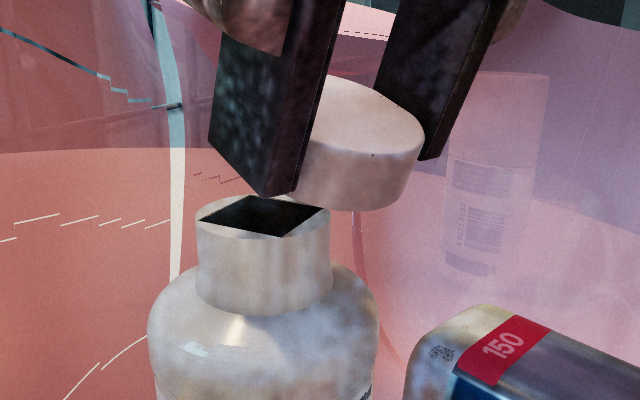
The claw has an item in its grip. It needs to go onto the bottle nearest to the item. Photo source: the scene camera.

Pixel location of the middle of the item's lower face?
[322, 159]
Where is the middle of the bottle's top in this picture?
[263, 213]
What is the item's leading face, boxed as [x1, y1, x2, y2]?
[237, 118, 404, 211]
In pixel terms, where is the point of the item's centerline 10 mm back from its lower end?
[334, 119]
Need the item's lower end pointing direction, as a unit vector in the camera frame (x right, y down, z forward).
[-0.26, 0.80, 0.54]
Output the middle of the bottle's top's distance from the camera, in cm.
11.0 cm
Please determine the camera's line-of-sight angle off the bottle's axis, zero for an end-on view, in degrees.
70°
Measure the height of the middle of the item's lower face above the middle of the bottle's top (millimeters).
12 mm
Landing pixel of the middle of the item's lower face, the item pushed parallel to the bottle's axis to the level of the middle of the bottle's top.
[322, 208]
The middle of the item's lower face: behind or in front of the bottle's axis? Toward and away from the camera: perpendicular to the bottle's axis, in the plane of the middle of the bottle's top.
behind
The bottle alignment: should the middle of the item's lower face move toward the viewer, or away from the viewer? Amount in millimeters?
toward, 3 mm
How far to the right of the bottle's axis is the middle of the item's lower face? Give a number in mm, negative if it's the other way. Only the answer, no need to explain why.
13
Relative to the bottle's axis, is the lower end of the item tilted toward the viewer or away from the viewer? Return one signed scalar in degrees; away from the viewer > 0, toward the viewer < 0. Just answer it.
16
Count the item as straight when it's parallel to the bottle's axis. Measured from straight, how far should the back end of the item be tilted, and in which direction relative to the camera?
16°, away from the camera
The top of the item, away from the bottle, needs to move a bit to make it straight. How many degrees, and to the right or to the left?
13° to the left
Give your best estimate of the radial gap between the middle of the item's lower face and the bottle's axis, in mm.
14 mm
